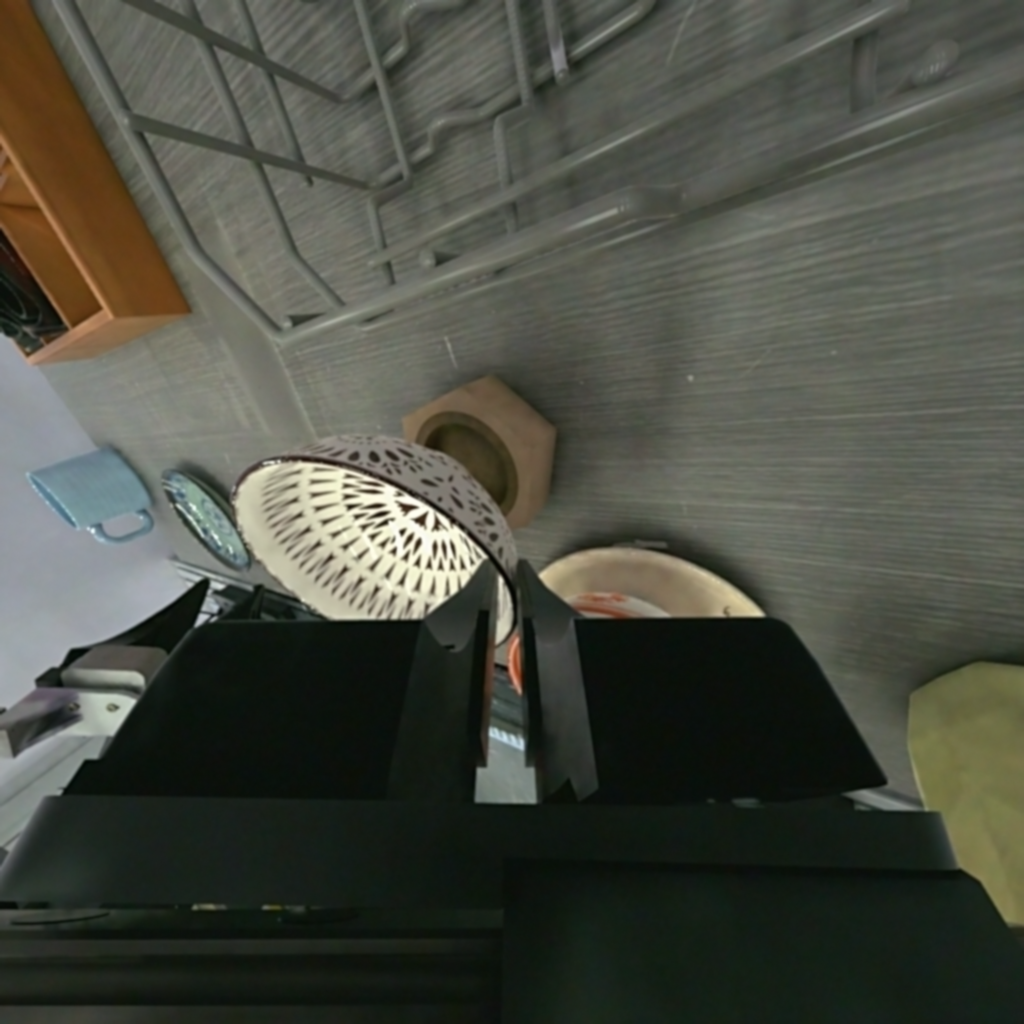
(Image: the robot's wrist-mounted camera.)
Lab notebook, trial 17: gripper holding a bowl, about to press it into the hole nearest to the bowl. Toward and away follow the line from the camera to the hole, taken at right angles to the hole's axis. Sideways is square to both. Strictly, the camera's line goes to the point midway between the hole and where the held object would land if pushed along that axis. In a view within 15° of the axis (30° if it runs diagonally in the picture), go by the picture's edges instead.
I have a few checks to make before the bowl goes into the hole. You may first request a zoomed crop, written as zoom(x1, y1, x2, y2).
zoom(280, 370, 570, 660)
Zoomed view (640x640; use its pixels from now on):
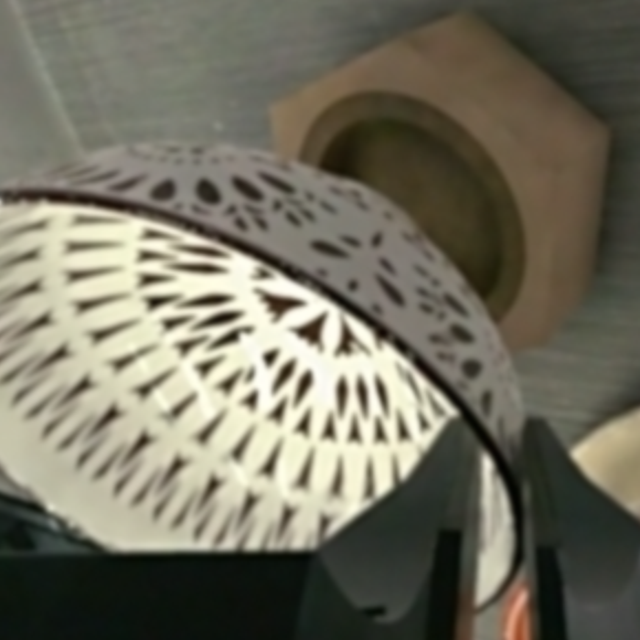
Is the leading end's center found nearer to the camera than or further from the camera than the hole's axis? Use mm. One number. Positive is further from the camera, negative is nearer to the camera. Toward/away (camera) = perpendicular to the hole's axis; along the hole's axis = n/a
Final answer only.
+3.6
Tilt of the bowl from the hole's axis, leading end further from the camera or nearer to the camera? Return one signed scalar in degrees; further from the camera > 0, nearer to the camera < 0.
+3.1
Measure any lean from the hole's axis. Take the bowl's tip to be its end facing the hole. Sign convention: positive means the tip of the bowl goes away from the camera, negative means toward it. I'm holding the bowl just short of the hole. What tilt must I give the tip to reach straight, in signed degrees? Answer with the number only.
-3.1
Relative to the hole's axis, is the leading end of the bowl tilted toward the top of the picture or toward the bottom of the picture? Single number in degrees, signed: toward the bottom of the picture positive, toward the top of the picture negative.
-15.2
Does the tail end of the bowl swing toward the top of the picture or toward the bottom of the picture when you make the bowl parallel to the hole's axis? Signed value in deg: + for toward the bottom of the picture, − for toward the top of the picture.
-15.2
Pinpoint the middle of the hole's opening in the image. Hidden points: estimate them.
(404, 226)
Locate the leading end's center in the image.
(344, 260)
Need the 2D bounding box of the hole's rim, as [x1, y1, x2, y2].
[315, 117, 503, 322]
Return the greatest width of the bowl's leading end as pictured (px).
213 px
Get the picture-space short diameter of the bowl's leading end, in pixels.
143 px
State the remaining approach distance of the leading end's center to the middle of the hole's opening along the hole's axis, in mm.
19.3 mm
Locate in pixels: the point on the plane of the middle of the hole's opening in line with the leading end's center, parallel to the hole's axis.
(392, 226)
